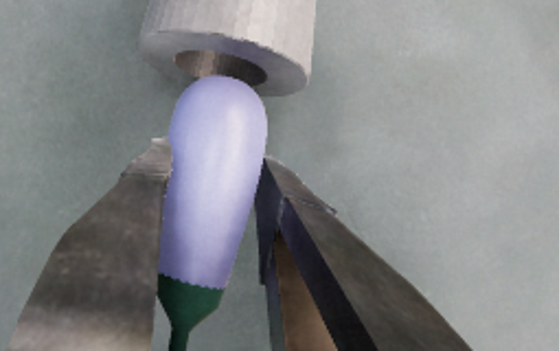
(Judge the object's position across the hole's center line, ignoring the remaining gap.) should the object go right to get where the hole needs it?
no
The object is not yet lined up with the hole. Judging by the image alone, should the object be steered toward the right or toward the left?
Toward the left
